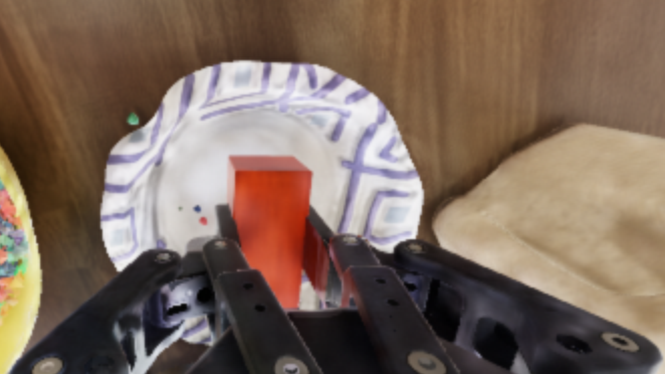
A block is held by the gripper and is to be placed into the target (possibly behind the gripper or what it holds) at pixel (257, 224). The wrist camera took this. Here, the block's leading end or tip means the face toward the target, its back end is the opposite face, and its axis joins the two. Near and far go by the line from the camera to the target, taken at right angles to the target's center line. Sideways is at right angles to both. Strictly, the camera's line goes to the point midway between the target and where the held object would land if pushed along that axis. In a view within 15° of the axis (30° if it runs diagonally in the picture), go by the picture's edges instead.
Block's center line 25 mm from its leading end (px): (267, 240)
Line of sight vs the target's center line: 27°
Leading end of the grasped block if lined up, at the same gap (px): (259, 229)
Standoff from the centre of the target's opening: 5.5 mm
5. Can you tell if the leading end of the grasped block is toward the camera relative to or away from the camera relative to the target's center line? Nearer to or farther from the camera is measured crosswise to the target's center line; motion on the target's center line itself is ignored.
Toward
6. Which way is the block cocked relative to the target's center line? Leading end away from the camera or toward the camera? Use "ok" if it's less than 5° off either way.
ok
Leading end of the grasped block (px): (257, 218)
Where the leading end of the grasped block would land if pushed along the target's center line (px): (255, 213)
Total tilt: 3°
